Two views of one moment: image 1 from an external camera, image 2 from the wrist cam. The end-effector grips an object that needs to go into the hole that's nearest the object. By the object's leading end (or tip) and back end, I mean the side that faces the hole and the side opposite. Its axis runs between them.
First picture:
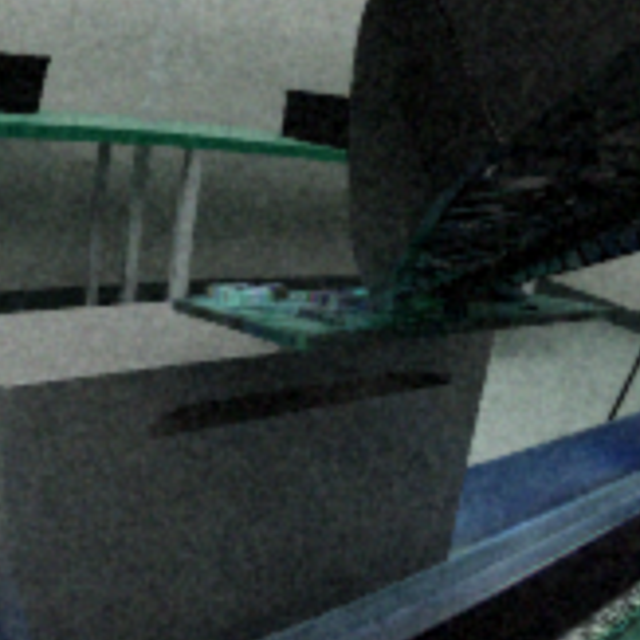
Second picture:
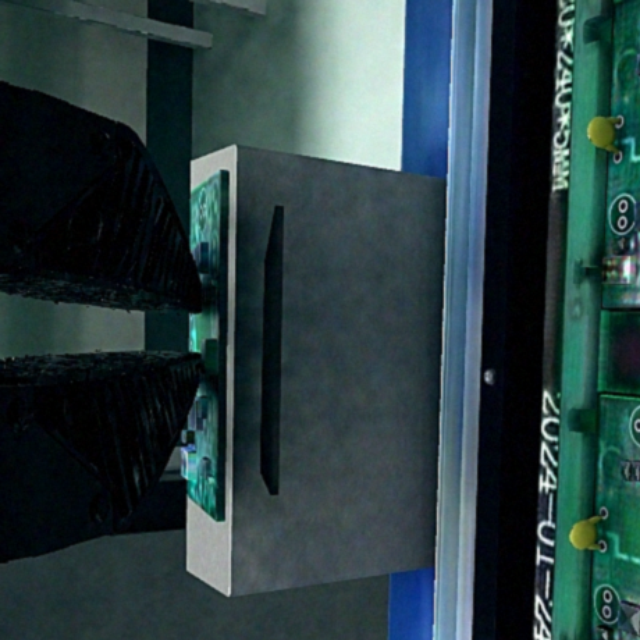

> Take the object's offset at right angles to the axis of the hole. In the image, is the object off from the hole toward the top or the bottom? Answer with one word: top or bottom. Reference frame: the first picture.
top
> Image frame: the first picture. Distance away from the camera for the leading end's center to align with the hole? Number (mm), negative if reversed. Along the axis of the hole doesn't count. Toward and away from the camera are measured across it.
7.8
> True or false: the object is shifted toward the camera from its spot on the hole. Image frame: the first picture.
True
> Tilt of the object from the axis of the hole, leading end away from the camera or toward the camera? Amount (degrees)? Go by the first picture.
away, 4 deg
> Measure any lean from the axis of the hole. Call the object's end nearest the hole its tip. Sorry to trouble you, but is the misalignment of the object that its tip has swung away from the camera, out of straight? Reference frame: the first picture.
Yes
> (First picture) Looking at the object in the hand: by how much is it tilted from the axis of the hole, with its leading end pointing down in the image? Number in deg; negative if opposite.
8
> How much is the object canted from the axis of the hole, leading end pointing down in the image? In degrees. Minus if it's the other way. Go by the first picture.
8
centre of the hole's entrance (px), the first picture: (323, 394)
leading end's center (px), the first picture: (351, 288)
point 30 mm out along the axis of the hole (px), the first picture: (444, 468)
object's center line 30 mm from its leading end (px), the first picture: (490, 315)
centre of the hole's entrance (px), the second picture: (271, 351)
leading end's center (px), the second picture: (188, 345)
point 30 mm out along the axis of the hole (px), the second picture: (330, 356)
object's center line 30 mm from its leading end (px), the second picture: (216, 347)
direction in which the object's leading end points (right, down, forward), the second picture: [-0.50, -0.07, 0.86]
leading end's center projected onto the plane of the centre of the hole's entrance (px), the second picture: (185, 345)
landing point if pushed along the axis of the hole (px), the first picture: (344, 285)
